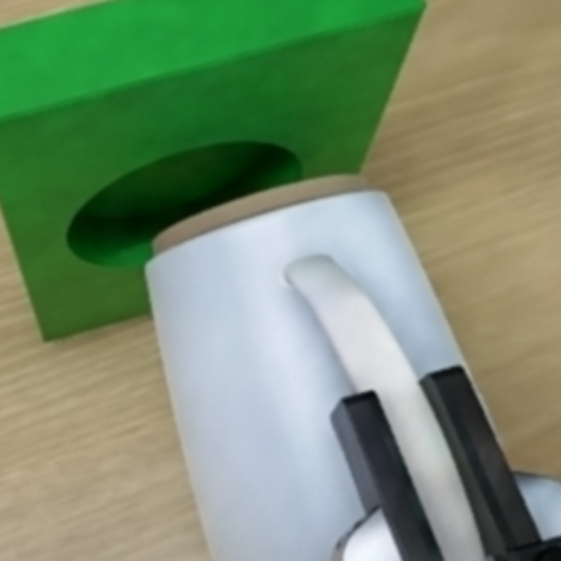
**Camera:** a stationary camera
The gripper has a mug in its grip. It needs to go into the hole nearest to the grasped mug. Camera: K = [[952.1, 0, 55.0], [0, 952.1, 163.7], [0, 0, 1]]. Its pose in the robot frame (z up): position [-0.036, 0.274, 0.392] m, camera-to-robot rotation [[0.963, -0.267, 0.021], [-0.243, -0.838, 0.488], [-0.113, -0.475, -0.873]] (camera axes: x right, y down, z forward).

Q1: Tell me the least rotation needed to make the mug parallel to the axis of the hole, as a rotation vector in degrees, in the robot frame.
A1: [-14, 0, 0]

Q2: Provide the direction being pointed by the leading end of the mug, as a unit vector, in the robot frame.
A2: [0.00, 0.97, 0.25]

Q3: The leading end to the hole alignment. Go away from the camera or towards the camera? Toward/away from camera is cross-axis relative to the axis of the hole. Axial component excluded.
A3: away

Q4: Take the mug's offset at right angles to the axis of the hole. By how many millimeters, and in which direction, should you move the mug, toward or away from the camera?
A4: 9.1 mm away from the camera

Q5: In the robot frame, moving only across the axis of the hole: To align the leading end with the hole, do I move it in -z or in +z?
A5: -z

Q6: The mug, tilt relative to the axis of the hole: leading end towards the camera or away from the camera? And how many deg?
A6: towards, 14°

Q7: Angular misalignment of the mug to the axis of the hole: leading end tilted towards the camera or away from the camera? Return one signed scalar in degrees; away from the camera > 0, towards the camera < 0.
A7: -14

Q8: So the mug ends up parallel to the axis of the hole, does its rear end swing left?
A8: no
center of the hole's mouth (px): (184, 210)
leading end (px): (256, 212)
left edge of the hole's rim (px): (71, 251)
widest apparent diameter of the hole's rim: 247 px
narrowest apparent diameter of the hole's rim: 101 px
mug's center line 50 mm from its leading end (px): (306, 364)
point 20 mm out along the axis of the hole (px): (203, 262)
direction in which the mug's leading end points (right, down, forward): [-0.26, -0.93, 0.26]
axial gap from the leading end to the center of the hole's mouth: 13.4 mm
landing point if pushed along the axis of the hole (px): (242, 177)
